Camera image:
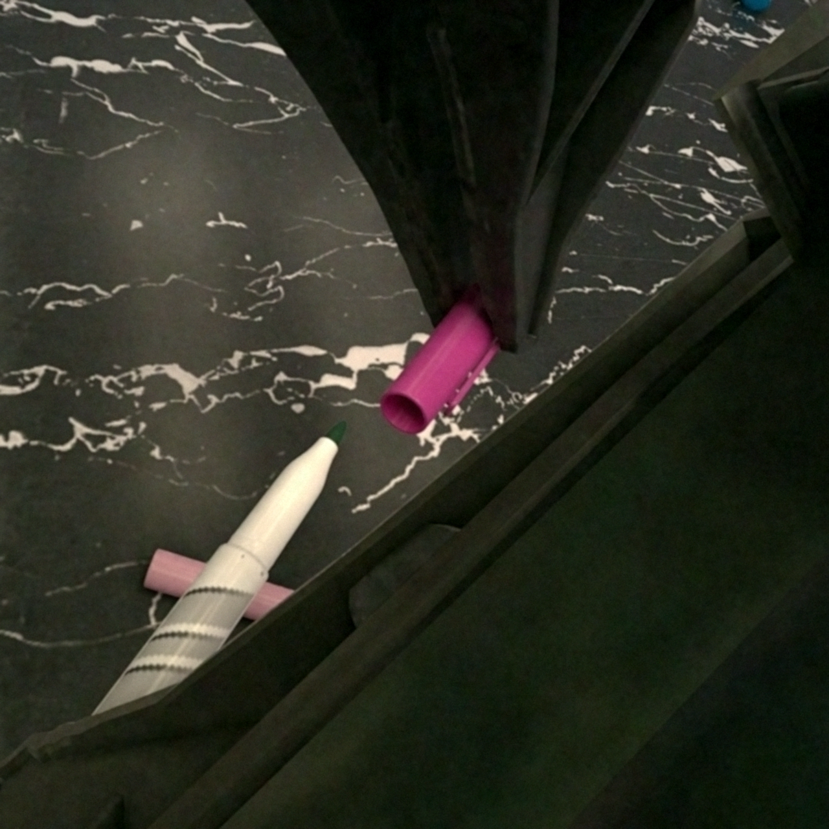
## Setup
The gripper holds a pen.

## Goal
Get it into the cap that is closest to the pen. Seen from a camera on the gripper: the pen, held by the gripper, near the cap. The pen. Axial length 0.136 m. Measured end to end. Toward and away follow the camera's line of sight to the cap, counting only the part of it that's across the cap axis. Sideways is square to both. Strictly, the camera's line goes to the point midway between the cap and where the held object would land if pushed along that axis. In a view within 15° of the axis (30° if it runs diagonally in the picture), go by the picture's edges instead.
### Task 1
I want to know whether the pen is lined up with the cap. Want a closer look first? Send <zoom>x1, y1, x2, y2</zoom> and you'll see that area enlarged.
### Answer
<zoom>290, 290, 540, 540</zoom>
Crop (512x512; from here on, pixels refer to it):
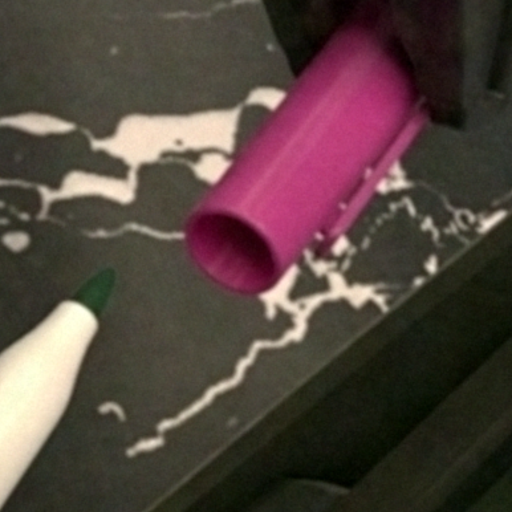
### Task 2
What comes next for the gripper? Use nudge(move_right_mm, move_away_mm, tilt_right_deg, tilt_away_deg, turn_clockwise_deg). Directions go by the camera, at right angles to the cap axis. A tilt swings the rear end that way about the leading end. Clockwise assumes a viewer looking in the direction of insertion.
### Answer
nudge(7.9, -7.8, -4, -2, 0)
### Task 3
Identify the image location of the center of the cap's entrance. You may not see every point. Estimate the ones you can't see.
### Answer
(231, 252)
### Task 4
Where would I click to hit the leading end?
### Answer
(113, 268)
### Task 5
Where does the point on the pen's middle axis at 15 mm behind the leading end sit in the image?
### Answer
(34, 378)
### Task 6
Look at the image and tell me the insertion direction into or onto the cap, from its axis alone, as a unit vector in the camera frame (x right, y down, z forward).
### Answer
[0.47, -0.61, 0.64]
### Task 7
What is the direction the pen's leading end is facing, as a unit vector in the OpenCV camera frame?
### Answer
[0.43, -0.67, 0.60]
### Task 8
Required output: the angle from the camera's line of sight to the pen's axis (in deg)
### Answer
56°
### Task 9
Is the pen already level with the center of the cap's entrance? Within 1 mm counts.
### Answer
No
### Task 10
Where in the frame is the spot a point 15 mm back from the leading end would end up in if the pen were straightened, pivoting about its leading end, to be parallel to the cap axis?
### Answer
(27, 369)
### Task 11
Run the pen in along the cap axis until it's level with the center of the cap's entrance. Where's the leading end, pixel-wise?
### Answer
(137, 239)
